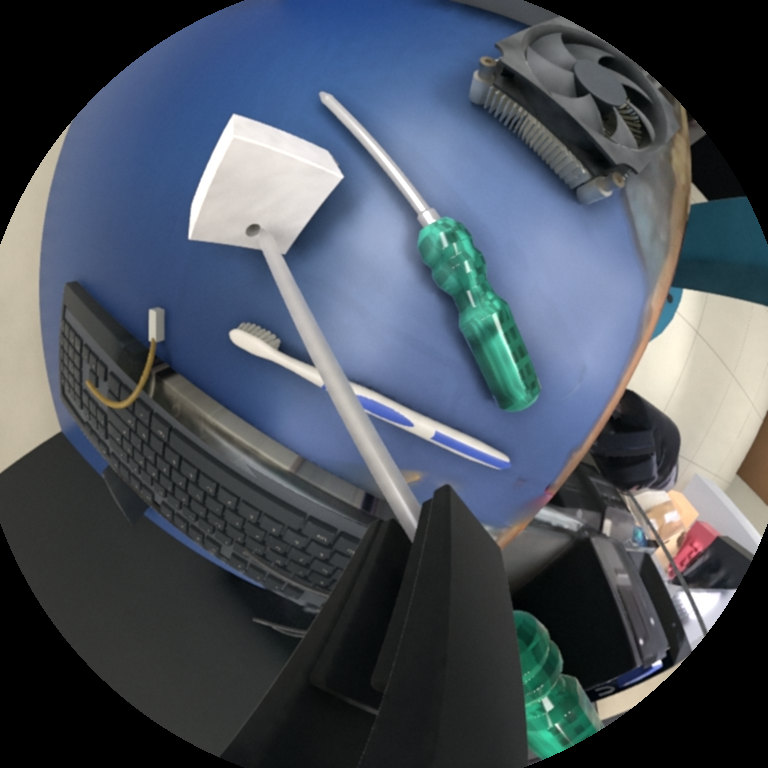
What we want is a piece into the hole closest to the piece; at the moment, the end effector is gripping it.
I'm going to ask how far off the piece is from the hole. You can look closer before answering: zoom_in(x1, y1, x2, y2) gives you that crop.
zoom_in(210, 190, 310, 290)
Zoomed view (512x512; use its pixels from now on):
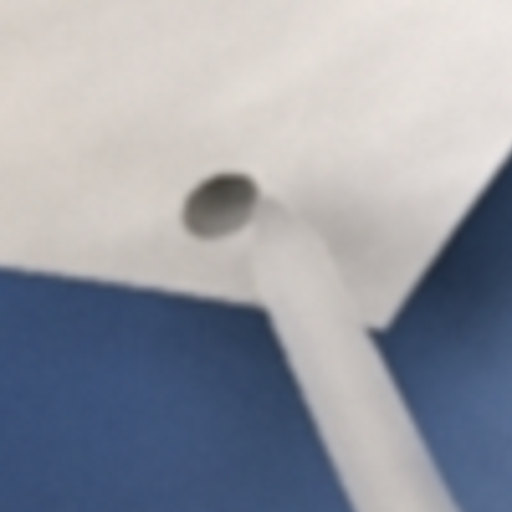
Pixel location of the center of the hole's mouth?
(221, 206)
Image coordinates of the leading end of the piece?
(262, 205)
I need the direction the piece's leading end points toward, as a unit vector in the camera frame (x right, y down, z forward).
[-0.50, -0.80, 0.33]
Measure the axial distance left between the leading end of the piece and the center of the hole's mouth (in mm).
1.5
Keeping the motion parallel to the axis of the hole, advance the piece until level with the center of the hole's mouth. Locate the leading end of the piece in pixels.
(260, 194)
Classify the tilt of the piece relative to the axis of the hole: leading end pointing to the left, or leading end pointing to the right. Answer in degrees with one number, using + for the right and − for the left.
-7
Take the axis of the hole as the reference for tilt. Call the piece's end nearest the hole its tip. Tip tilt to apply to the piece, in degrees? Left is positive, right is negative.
-7°
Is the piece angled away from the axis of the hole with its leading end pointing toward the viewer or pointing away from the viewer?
Away
